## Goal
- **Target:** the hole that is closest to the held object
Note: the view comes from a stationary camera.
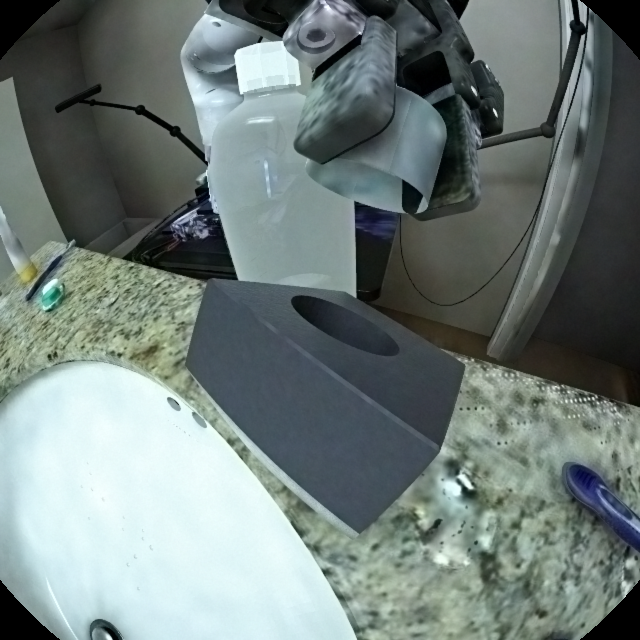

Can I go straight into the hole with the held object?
No. Swing the held object's back end 6.3° to the right and 6.1° nearer to the camera, pivoting on its leading end. Shift the held object 10 mm to the right and 7 mm further from the camera. Then slide it straight in.
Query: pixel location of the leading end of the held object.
(365, 188)
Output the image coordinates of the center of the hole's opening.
(346, 322)
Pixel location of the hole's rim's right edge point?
(399, 348)
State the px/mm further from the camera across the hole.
1.0
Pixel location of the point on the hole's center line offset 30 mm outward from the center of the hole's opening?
(394, 223)
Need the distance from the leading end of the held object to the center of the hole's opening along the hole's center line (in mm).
34 mm
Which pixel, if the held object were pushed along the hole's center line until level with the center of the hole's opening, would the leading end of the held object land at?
(308, 312)
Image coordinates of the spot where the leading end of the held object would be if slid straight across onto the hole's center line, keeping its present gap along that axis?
(400, 210)
